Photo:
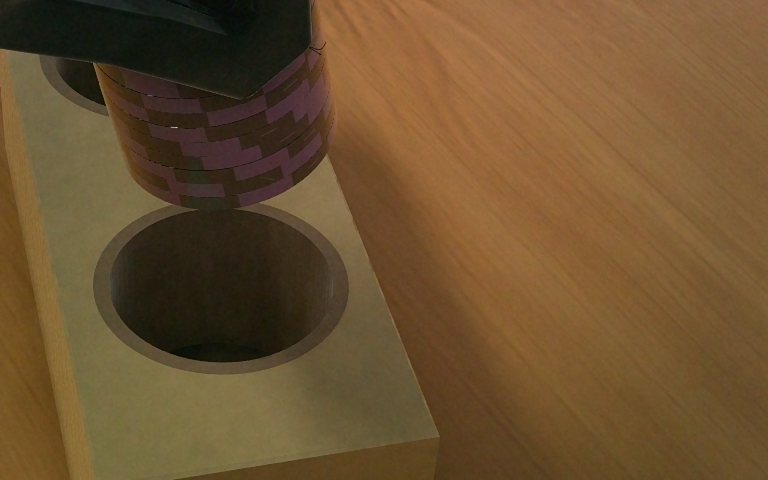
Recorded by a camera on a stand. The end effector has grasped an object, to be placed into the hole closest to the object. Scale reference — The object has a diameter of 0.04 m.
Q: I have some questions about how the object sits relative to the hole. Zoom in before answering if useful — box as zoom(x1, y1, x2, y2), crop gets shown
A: zoom(60, 50, 490, 480)
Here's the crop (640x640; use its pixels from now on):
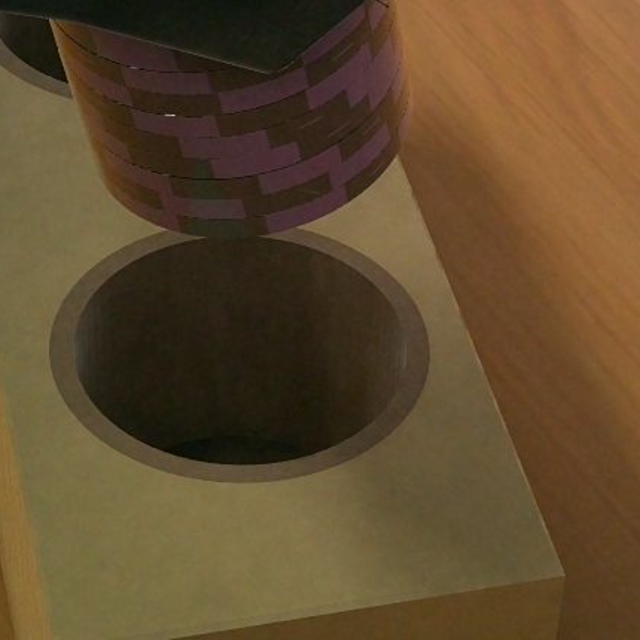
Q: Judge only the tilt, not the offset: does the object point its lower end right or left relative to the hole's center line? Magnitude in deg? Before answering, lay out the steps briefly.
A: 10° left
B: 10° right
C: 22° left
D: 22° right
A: Lower end at [251, 117]
10 mm back along its center line: [237, 58]
If it were straight, that would be at [253, 51]
The difference has a component of 15.5 px left
At about 8.39 px/mm, that's 15.5 / 8.39 = 1.8 mm
Its top leans asin(1.8 / 10) = 10° that way, so its lower end points right
Answer: B
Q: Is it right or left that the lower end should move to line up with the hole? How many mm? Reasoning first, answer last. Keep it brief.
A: Lower end at [251, 117], hole at [240, 345]
Gap along the axis ≈ 38.2 mm
Pushed straight in, it lands at [244, 343]
Its miss has a component of 3.8 px right
Scale that way ≈ 7.61 px/mm
Offset = 3.8 / 7.61 = 0.5 mm
Answer: 0.5 mm left
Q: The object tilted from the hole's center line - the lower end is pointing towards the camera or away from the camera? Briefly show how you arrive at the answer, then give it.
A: Lower end at [251, 117]
10 mm back along its center line: [237, 58]
If it were straight, that would be at [253, 51]
The difference has a component of 6.0 px towards the camera
At about 5.08 px/mm, that's 6.0 / 5.08 = 1.2 mm
Its top leans asin(1.2 / 10) = 7° that way, so its lower end points away from the camera
Answer: Away
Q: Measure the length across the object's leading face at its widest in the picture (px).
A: 327
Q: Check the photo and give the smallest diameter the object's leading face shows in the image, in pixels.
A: 229
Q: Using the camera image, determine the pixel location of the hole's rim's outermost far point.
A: [243, 235]
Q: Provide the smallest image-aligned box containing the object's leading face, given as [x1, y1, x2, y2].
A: [91, 4, 412, 239]
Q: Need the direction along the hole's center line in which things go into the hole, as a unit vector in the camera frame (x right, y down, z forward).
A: [-0.08, 0.74, 0.67]
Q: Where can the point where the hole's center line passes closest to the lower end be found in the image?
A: [246, 118]
